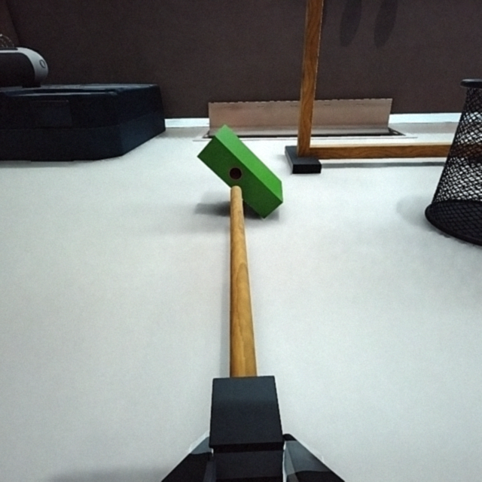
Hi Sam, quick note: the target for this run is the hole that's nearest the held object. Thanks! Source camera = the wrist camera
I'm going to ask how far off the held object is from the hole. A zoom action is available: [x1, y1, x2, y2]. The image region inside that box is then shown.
[200, 140, 300, 240]
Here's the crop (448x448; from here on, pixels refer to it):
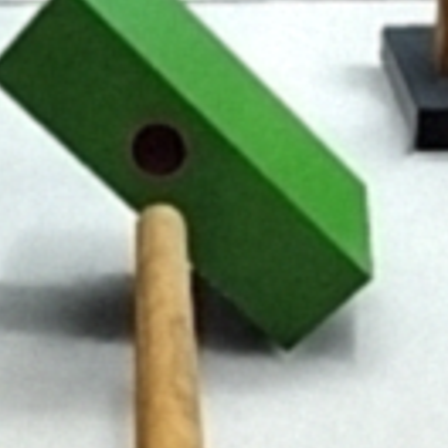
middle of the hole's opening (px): (158, 150)
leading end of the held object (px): (160, 225)
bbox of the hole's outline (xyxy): [131, 123, 185, 176]
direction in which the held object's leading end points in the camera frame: [-0.03, -0.51, 0.86]
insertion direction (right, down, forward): [0.09, -0.51, 0.86]
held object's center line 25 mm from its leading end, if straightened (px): (141, 285)
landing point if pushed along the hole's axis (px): (172, 185)
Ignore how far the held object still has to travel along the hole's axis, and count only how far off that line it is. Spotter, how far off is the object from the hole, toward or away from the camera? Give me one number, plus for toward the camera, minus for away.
-5 mm
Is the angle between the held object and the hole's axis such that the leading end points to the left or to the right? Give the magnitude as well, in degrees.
7° left
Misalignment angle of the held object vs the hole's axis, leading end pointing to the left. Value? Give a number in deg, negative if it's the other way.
7
